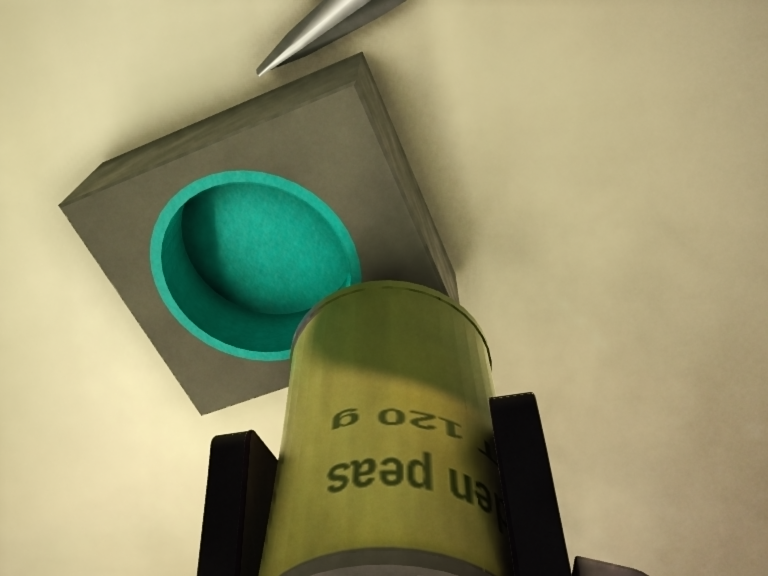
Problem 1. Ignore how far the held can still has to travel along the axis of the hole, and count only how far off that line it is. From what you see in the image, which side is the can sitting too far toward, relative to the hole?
The right
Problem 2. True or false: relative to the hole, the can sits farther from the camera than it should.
True
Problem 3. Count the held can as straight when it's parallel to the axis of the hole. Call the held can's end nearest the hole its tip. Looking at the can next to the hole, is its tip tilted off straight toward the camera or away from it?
Its tip is tilted off toward the camera.
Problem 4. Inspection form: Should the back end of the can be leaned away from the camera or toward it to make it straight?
The back end should be leaned 5.4° toward the camera.
